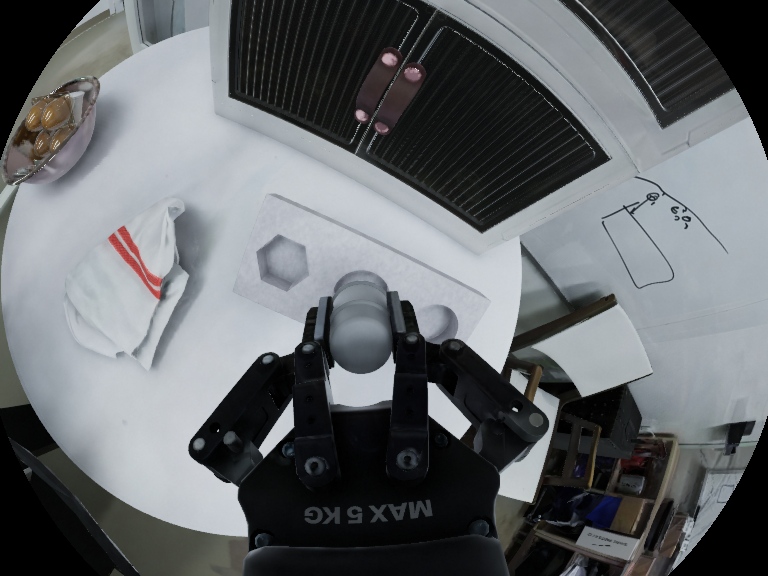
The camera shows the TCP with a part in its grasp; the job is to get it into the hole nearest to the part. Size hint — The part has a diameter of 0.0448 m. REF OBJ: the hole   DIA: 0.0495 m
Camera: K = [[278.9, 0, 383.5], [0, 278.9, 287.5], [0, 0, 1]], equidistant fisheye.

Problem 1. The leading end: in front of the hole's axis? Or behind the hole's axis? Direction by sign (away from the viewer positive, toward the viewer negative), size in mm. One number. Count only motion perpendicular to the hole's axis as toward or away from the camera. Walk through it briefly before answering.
Leading end at (361, 312), hole at (361, 298)
Gap along the axis ≈ 40.9 mm
Pushed straight in, it lands at (359, 292)
Its miss has a component of 6.5 px toward the viewer
Scale that way ≈ 1.12 px/mm
Offset = 6.5 / 1.12 = 5.8 mm
Answer: -5.8

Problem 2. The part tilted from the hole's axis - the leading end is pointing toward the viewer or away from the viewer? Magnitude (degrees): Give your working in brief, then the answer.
Leading end at (361, 312)
50 mm back along its center line: (361, 333)
If it were straight, that would be at (363, 349)
The difference has a component of 16.0 px toward the viewer
At about 1.62 px/mm, that's 16.0 / 1.62 = 9.9 mm
Its back end leans asin(9.9 / 50) = 11° that way, so its leading end points away from the viewer
Answer: 11 degrees away

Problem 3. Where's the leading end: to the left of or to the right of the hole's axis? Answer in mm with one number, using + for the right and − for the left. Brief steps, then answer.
Leading end at (361, 312), hole at (361, 298)
Gap along the axis ≈ 40.9 mm
Pushed straight in, it lands at (359, 292)
Its miss has a component of 0.9 px to the left
Scale that way ≈ 1.19 px/mm
Offset = 0.9 / 1.19 = 0.8 mm
Answer: -0.8
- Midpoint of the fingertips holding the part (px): (359, 307)
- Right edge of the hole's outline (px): (390, 296)
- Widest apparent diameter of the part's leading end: 64 px
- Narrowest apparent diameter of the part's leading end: 62 px
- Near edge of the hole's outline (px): (359, 270)
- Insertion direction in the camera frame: [-0.10, -0.33, 0.94]
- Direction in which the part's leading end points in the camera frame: [-0.09, -0.13, 0.99]
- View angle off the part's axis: 13 degrees
